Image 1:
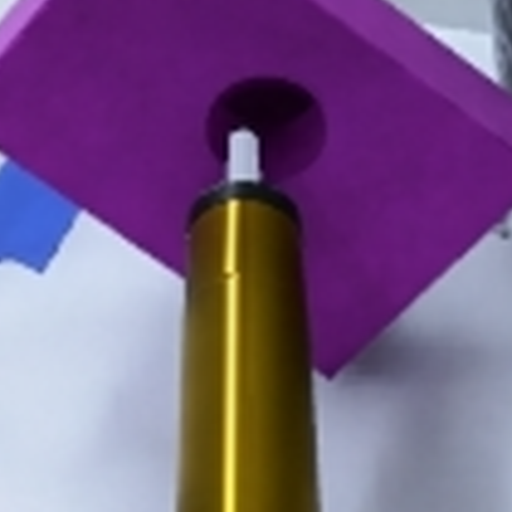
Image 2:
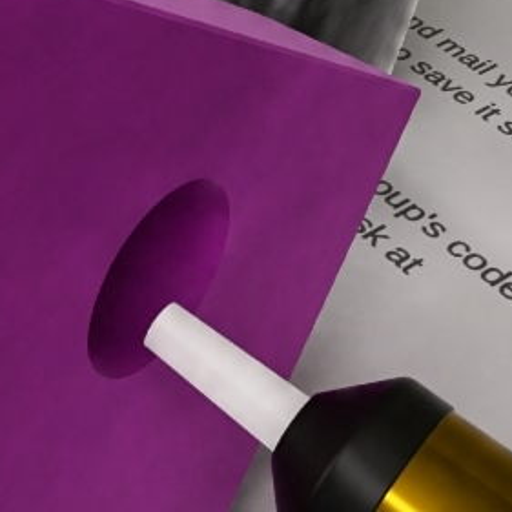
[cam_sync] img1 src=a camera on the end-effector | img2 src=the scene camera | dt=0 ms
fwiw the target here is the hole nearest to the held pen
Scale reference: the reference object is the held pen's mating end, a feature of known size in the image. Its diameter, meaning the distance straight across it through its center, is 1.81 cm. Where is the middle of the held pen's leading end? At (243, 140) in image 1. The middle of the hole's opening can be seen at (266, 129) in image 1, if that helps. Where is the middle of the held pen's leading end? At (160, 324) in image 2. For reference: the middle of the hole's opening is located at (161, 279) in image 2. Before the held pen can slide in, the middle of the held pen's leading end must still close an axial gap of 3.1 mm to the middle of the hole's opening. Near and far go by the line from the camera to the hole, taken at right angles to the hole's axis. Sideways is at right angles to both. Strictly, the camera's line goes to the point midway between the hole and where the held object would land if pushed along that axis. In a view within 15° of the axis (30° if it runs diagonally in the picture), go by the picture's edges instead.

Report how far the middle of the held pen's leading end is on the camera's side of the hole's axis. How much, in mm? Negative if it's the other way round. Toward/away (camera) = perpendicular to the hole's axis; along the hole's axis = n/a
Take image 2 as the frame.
+1.9

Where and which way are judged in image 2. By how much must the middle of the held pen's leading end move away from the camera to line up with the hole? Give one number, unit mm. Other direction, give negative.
+1.9

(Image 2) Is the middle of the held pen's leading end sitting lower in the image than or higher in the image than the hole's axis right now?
Lower

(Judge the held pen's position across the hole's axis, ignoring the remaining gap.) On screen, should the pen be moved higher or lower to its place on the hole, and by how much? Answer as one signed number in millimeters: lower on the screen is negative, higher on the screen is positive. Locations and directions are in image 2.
+3.6 mm

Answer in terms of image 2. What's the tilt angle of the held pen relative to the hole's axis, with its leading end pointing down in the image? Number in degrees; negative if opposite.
-4

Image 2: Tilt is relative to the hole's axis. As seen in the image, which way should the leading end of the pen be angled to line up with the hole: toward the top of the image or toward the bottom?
bottom

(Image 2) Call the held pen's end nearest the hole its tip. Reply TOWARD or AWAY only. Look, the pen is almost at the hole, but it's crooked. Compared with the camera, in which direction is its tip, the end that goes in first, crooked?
TOWARD

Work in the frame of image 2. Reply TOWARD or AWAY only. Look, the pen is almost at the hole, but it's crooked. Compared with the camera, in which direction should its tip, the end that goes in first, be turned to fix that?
AWAY
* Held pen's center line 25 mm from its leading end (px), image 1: (244, 243)
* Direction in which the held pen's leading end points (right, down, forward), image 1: [0.05, -0.54, 0.84]
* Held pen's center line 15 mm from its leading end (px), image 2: (294, 427)
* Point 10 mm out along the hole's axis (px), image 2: (247, 333)
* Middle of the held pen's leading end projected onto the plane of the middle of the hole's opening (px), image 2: (134, 307)
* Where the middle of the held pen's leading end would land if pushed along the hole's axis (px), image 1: (243, 131)

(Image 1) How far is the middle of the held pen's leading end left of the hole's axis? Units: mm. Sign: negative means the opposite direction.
+4.0

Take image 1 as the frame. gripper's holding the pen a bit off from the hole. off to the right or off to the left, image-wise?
to the left

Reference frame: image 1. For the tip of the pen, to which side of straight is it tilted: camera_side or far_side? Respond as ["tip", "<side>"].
["tip", "camera_side"]

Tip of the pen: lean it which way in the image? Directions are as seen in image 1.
Right
